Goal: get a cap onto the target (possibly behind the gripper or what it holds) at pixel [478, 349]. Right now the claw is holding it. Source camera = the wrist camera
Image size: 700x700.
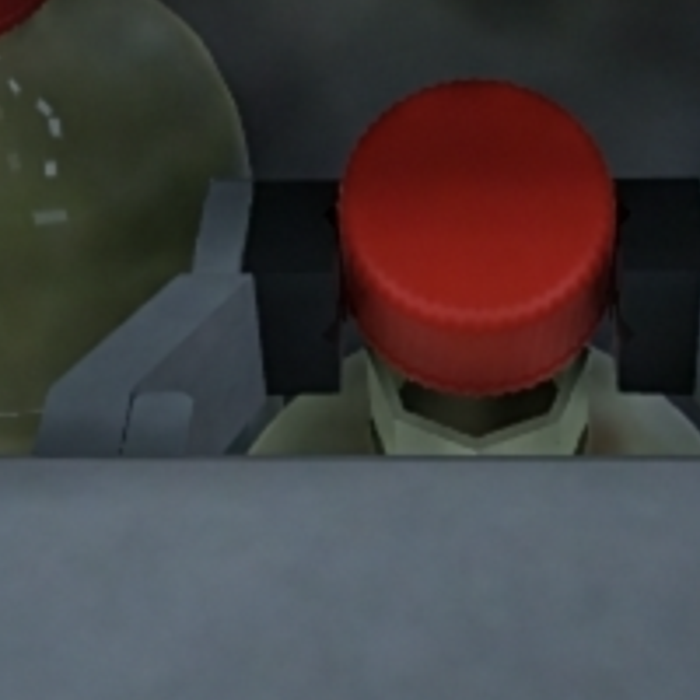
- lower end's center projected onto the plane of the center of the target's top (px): (477, 299)
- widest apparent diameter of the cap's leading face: 273 px
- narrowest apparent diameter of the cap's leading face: 254 px
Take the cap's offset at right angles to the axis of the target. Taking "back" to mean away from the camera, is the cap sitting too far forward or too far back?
too far back
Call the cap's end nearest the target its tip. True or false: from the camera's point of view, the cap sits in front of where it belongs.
False
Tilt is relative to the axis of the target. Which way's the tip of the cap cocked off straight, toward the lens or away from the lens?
Away
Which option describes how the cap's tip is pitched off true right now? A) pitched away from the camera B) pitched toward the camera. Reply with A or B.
A
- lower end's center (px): (476, 265)
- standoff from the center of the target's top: 7 mm
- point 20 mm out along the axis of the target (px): (477, 243)
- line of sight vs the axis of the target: 33 degrees
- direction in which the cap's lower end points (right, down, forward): [0.05, 0.54, 0.84]
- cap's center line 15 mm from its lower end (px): (476, 210)
